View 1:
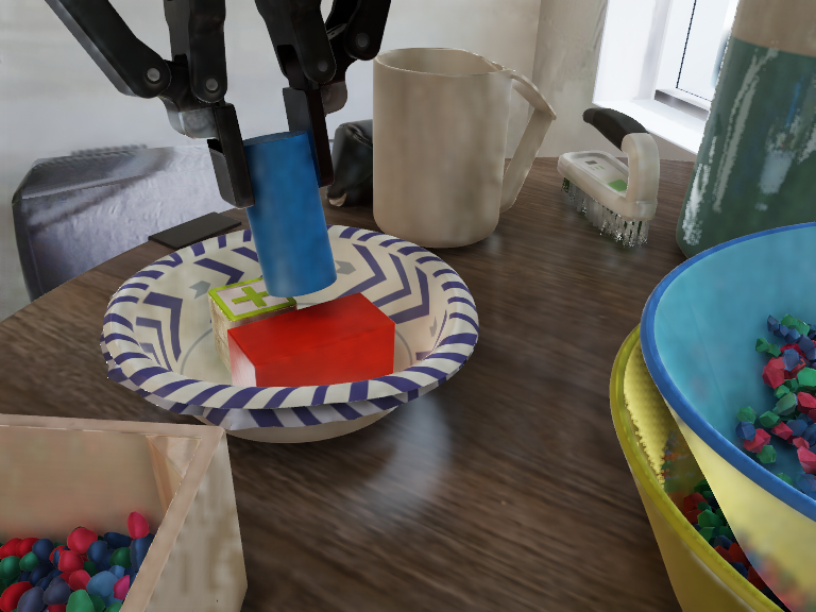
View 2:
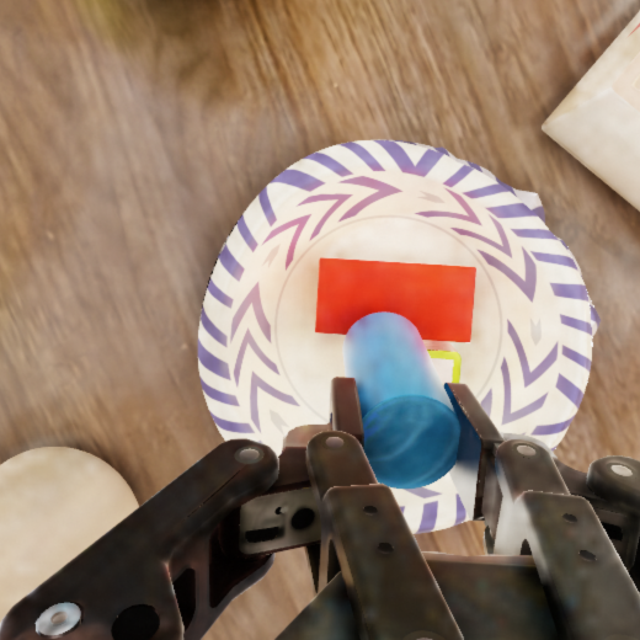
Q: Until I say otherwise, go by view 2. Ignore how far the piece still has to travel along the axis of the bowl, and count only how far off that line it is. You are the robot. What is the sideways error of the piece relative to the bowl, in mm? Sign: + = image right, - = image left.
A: -2.8 mm
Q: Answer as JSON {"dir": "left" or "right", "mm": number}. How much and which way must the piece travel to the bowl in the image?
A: {"dir": "right", "mm": 2.8}
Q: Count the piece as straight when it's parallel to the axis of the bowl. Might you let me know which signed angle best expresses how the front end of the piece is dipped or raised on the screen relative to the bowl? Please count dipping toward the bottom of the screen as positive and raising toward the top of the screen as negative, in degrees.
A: -14°
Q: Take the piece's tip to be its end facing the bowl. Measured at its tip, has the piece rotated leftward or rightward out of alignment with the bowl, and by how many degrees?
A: Leftward, 3°
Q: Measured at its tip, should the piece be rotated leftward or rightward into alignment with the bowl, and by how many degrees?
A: Rightward, 3°
